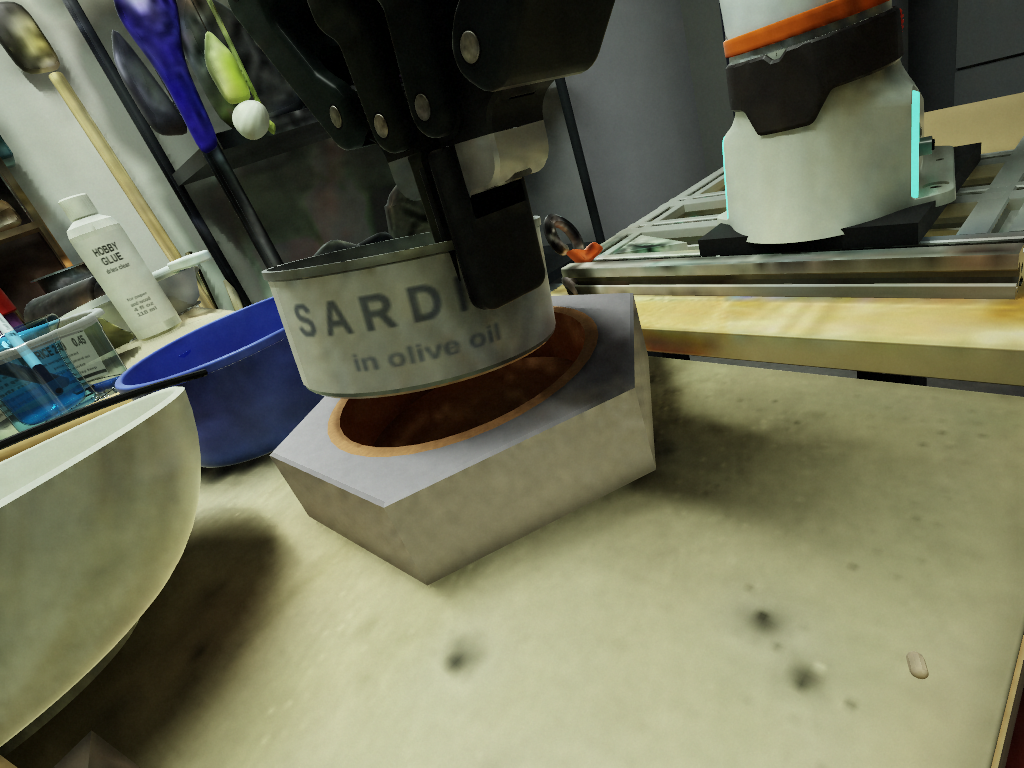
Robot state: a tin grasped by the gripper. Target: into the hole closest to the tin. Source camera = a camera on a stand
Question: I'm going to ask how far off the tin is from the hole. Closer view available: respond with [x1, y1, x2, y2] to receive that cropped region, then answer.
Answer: [200, 120, 670, 590]
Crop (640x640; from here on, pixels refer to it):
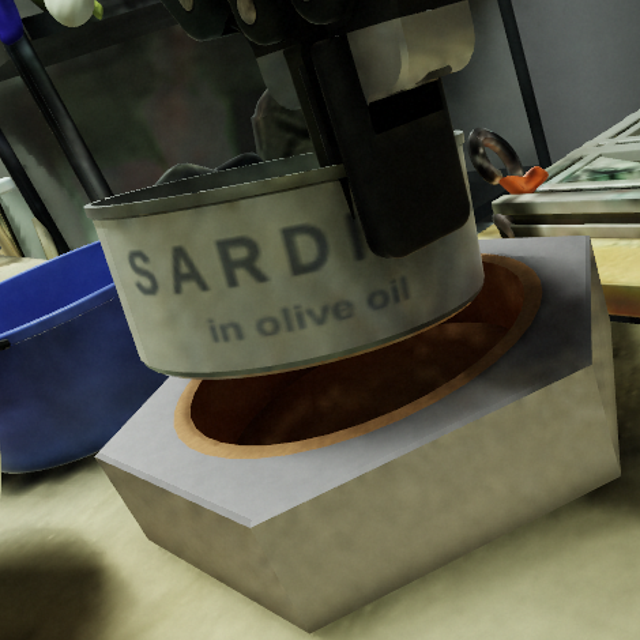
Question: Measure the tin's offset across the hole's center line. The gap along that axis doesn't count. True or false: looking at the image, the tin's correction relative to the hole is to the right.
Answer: True
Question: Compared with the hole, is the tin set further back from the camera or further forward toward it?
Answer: Further back
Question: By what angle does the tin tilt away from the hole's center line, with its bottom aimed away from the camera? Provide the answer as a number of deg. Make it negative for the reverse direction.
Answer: -5
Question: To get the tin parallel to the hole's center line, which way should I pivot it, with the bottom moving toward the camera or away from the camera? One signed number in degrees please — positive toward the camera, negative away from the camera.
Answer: -5
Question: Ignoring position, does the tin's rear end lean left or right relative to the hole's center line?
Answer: Right
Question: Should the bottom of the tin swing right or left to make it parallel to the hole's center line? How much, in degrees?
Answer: Right, 9 degrees
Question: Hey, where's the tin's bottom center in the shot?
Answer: (317, 313)
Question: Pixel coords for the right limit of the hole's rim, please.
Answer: (513, 271)
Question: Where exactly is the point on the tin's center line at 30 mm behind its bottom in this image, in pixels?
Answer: (286, 187)
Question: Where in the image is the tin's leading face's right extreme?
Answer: (477, 275)
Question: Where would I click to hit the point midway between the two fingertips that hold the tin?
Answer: (412, 236)
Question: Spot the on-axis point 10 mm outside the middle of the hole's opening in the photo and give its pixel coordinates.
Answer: (339, 301)
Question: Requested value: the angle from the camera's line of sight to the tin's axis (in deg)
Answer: 76 degrees
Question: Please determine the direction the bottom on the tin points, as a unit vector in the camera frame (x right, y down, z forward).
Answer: [0.18, 0.93, 0.33]
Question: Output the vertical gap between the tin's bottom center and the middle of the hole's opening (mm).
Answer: 7.8 mm
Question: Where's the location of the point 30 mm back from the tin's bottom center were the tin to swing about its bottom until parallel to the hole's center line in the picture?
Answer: (265, 195)
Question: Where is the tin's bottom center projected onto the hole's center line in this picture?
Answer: (343, 309)
